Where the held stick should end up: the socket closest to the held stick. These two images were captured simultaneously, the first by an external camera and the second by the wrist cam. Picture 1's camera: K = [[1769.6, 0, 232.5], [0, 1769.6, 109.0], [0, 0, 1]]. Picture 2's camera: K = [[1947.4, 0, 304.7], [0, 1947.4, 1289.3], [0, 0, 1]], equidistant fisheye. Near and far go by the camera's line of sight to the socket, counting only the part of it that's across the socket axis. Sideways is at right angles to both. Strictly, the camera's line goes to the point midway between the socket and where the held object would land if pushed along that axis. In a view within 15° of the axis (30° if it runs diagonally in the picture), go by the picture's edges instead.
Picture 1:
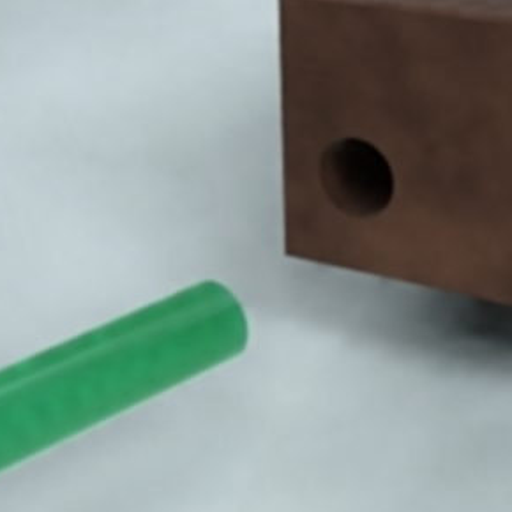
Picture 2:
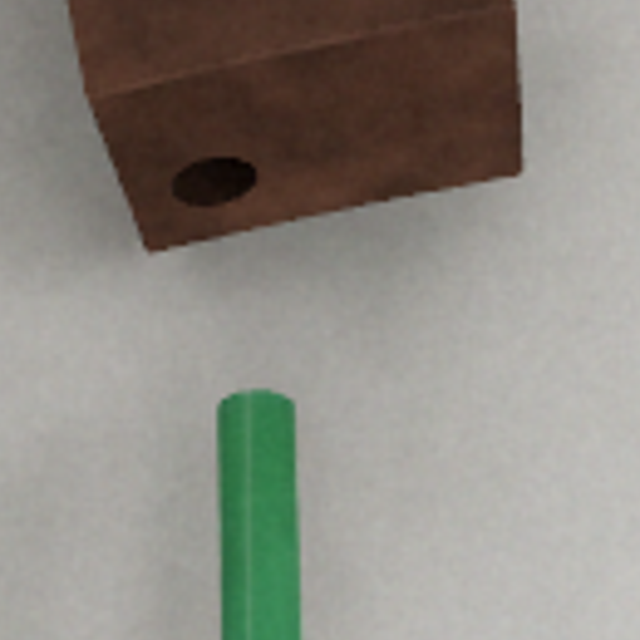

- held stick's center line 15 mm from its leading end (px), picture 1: (98, 375)
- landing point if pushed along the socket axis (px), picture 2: (214, 218)
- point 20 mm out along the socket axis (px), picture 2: (249, 341)
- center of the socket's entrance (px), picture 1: (355, 177)
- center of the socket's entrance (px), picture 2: (214, 182)
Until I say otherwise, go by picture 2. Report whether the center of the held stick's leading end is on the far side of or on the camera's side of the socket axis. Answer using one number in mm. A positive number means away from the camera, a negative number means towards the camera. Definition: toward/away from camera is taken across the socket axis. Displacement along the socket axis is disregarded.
+6.5
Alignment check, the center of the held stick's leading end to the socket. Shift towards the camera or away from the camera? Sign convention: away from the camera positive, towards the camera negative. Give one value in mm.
-6.5
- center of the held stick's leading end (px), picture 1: (216, 320)
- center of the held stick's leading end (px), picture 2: (256, 408)
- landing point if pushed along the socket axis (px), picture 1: (347, 235)
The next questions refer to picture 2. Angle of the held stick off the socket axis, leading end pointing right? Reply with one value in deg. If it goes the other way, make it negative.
+9
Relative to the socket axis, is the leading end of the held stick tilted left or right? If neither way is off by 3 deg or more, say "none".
right
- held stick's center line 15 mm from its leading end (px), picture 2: (259, 542)
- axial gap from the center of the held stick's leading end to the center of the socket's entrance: 24.1 mm
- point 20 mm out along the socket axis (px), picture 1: (248, 242)
